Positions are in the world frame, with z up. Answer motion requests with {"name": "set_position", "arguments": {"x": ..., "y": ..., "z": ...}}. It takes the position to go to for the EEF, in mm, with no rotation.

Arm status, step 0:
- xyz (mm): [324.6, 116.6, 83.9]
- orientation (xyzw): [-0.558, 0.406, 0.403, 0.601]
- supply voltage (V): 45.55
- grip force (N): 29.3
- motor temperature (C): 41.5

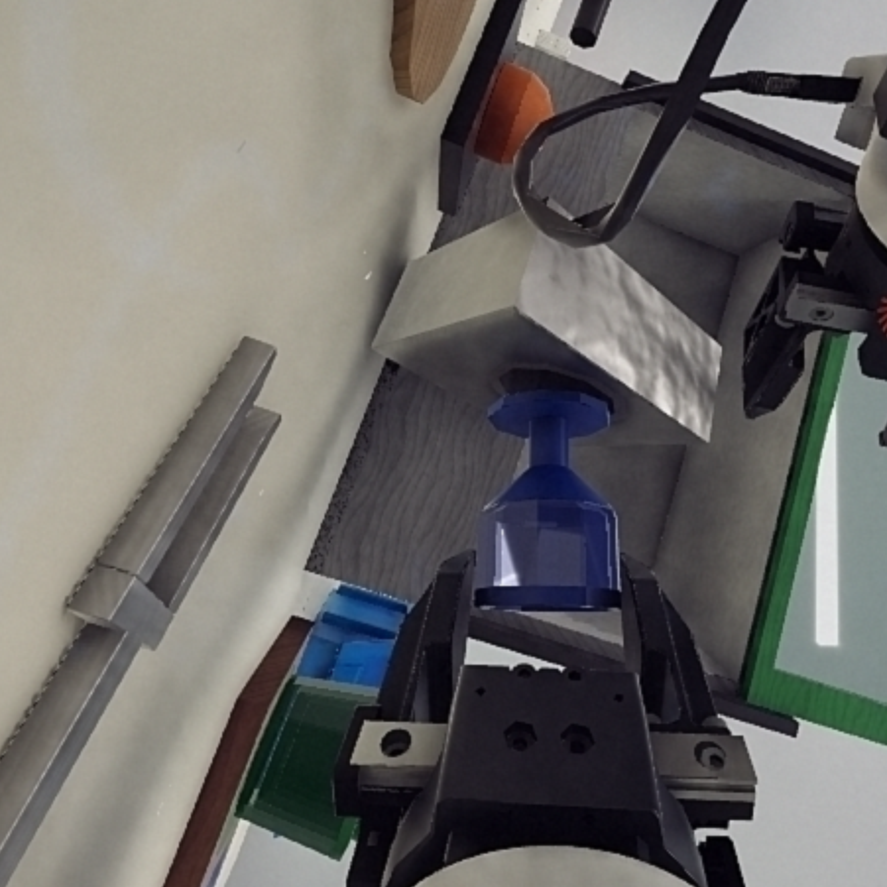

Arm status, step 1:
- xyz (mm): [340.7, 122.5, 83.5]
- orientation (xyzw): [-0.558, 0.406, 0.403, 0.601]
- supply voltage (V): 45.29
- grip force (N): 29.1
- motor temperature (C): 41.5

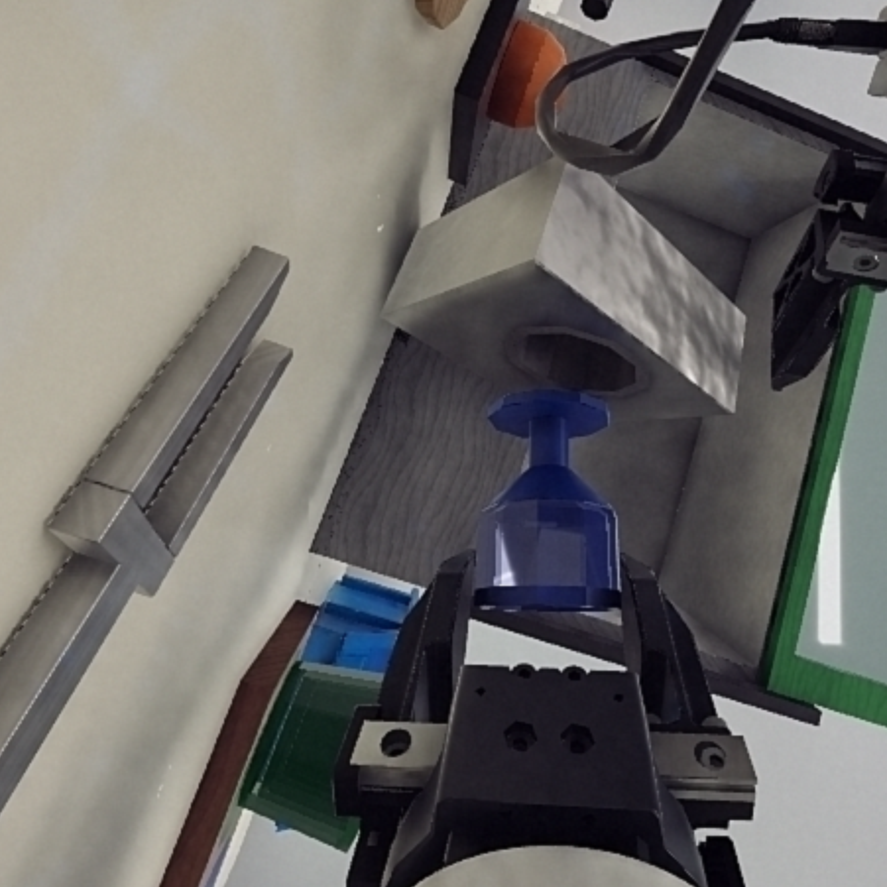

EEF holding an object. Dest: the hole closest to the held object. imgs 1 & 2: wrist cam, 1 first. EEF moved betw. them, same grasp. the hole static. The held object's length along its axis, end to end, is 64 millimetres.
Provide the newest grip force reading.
29.1 N
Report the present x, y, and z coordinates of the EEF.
[340.7, 122.5, 83.5]
